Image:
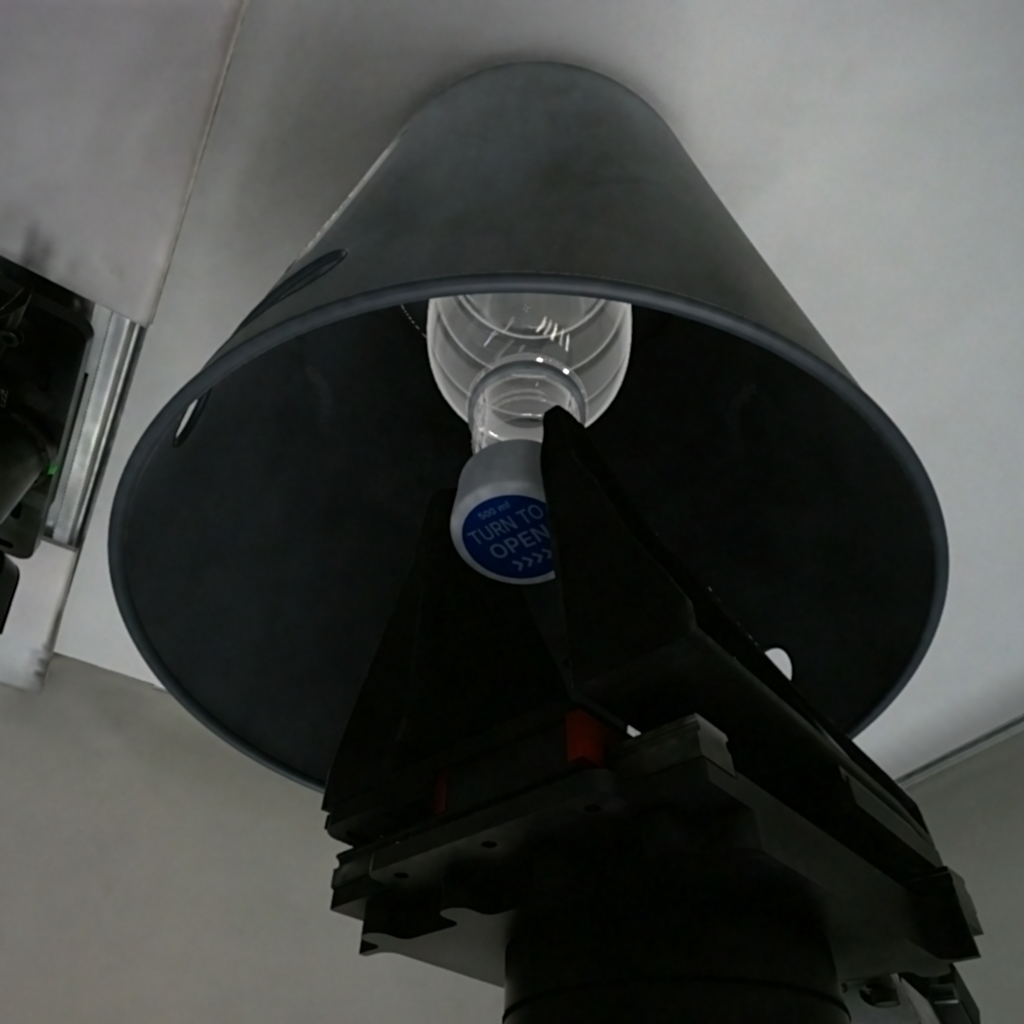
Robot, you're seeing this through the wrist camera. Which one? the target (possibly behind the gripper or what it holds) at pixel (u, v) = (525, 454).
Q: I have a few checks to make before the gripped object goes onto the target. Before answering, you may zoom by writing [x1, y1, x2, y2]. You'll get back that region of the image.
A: [400, 350, 640, 590]
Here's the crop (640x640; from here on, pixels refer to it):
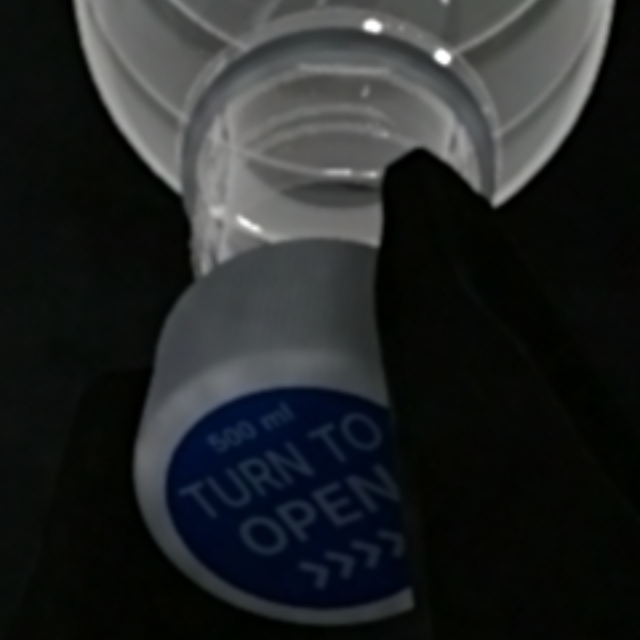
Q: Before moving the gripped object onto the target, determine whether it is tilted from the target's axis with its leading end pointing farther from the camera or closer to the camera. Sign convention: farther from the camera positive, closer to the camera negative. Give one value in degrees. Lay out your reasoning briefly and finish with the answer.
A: If it were straight, the gripped object would be seen about 41° from end-on
It's seen about 38° from end-on
Its rear end leans 41 - 38 = 3° closer to the camera, so its leading end points farther from the camera
=> 3
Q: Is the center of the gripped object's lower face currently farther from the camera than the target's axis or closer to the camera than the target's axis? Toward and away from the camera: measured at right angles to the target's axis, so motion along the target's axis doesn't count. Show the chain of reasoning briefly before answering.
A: Leading end at [329, 382], target at [334, 279]
Gap along the axis ≈ 12.4 mm
Pushed straight on, it lands at [332, 296]
Its miss has a component of 16.9 px farther from the camera
Scale that way ≈ 8.46 px/mm
Offset = 16.9 / 8.46 = 2.0 mm
=> Farther
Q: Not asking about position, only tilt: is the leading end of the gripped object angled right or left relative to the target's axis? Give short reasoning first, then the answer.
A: Leading end at [329, 382]
10 mm back along its center line: [318, 453]
If it were straight, that would be at [326, 458]
The difference has a component of 8.5 px left
At about 11.7 px/mm, that's 8.5 / 11.7 = 0.7 mm
Its rear end leans asin(0.7 / 10) = 4° that way, so its leading end points right
=> Right
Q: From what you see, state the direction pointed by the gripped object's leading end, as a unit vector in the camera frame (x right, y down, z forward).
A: [0.11, -0.62, 0.77]
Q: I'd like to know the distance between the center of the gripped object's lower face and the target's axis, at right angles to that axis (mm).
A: 2.0
